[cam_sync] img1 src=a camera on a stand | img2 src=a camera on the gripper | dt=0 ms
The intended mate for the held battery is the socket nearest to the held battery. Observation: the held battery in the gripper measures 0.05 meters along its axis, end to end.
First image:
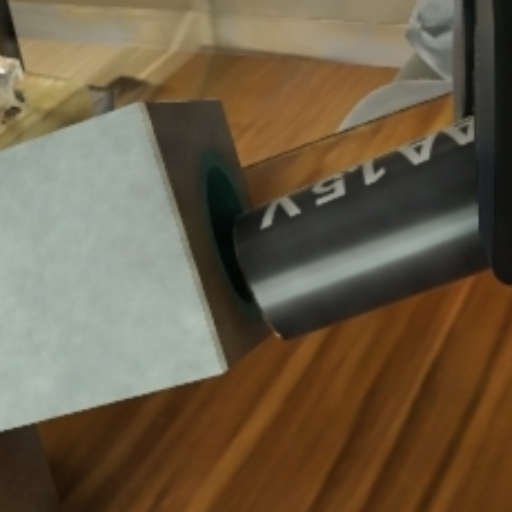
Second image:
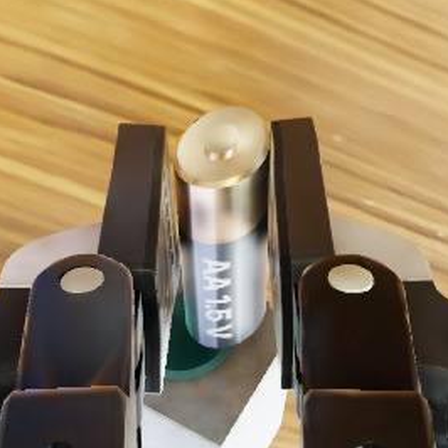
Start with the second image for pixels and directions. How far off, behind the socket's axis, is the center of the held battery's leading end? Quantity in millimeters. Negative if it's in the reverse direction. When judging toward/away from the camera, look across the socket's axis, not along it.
2.9

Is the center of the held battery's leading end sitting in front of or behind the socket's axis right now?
Behind

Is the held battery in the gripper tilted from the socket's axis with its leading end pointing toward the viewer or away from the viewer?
Away
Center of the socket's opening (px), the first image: (232, 233)
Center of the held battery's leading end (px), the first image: (257, 279)
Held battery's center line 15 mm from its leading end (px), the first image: (384, 228)
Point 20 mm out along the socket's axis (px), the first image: (401, 182)
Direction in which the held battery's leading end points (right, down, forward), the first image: [-0.87, 0.36, 0.34]
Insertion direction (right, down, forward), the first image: [-0.89, 0.27, 0.36]
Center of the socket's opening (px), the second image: (187, 334)
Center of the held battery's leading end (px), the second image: (225, 315)
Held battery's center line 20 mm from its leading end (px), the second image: (223, 253)
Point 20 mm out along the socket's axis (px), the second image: (191, 267)
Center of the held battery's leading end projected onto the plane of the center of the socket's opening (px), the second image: (224, 323)
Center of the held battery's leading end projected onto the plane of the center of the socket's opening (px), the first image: (235, 285)
